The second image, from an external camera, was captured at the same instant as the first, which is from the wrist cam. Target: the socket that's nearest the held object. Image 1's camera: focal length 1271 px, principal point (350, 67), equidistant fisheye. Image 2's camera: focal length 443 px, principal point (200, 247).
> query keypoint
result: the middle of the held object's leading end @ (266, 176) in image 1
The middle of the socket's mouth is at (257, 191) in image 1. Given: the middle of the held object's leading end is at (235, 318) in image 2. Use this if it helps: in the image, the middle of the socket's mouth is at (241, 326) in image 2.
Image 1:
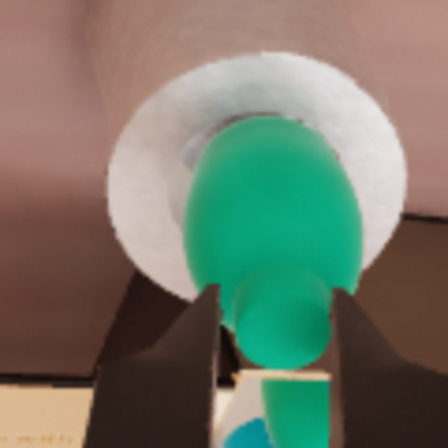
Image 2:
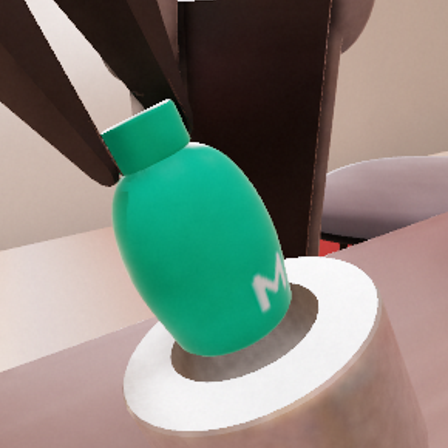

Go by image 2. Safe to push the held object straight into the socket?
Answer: Not yet. Move the held object 3.4 mm toward the camera. Then guide it straight in.
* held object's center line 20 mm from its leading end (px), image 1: (274, 246)
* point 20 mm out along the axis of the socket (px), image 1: (266, 262)
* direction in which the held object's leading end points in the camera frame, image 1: [-0.11, -0.44, 0.89]
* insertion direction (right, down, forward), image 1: [-0.13, -0.43, 0.89]
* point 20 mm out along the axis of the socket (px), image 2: (196, 231)
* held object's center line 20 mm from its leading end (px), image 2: (190, 227)
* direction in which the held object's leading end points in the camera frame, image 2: [0.42, 0.85, 0.32]
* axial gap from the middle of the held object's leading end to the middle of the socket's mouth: 0.2 mm
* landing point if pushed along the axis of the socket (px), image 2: (235, 319)
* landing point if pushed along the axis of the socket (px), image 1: (266, 175)
